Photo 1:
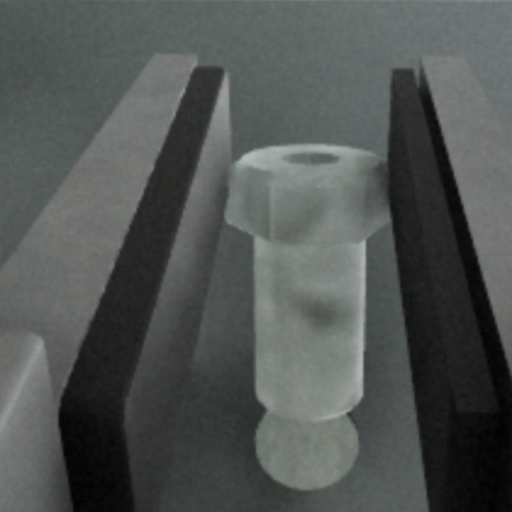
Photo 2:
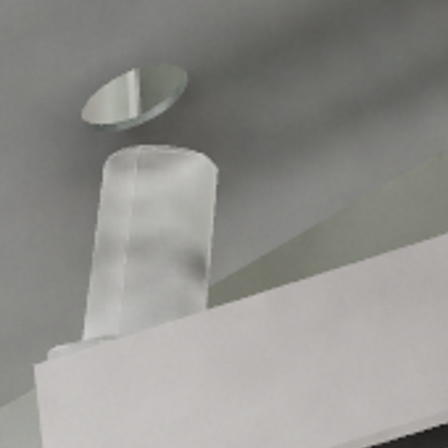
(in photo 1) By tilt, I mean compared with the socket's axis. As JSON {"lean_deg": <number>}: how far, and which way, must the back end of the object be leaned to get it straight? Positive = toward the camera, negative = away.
{"lean_deg": 29}
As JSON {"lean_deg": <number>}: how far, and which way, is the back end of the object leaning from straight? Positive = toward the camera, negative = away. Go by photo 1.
{"lean_deg": -29}
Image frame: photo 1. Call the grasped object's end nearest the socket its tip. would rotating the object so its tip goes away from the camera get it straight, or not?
yes
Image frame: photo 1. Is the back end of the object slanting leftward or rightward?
It slants rightward.
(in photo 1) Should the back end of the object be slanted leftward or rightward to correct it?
It should be slanted leftward.
